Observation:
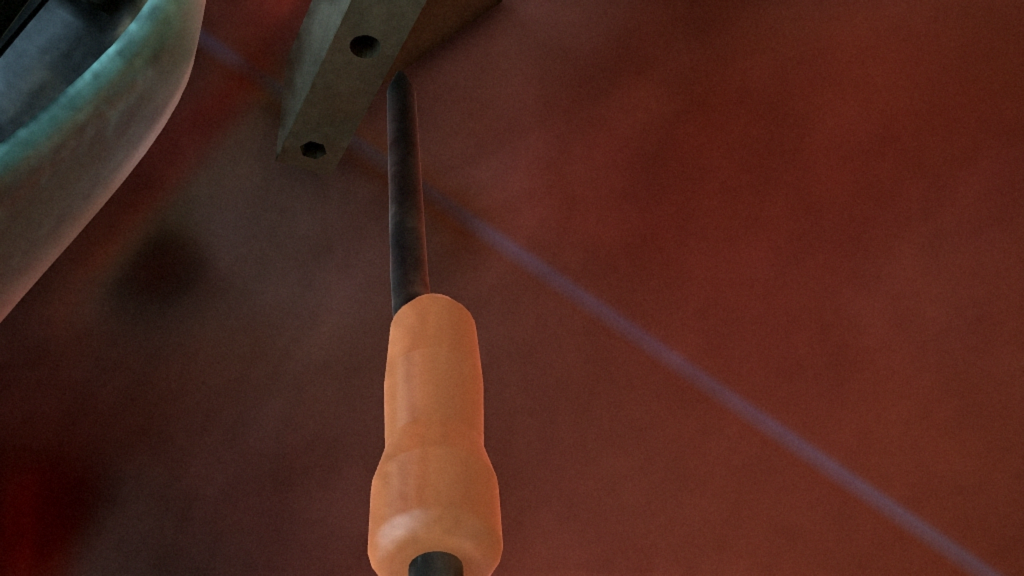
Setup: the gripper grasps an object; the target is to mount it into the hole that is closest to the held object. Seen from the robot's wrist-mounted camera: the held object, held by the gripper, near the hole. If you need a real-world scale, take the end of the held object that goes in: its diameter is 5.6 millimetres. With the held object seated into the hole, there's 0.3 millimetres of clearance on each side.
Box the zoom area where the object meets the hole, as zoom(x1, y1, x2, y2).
zoom(260, 0, 520, 260)
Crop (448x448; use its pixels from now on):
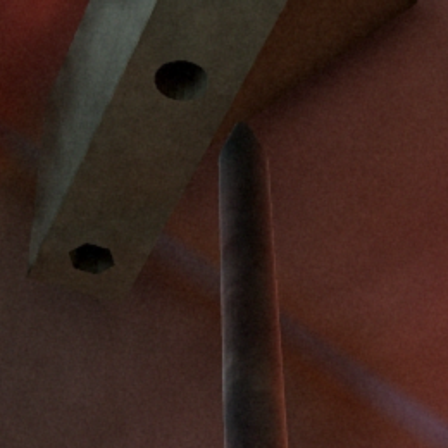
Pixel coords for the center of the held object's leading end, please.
[242, 129]
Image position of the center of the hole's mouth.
[181, 81]
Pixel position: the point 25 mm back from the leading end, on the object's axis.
[243, 237]
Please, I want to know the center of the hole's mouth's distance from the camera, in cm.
21.2 cm
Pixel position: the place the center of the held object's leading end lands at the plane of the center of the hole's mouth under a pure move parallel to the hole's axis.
[242, 102]
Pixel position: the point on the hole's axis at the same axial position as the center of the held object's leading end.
[180, 108]
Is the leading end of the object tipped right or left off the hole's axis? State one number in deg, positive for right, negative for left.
-1
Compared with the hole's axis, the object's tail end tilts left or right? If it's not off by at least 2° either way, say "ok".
ok
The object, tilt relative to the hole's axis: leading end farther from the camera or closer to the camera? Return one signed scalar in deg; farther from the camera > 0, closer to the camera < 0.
18
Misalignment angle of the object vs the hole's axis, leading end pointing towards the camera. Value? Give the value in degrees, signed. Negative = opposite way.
-18
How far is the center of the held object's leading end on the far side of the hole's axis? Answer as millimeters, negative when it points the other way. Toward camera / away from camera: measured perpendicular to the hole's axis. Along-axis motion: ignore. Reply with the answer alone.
2.7
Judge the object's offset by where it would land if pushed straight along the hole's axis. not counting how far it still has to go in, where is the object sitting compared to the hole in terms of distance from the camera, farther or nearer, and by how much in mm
farther, 2.7 mm
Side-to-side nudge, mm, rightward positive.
-7.1 mm
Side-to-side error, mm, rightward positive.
7.1 mm
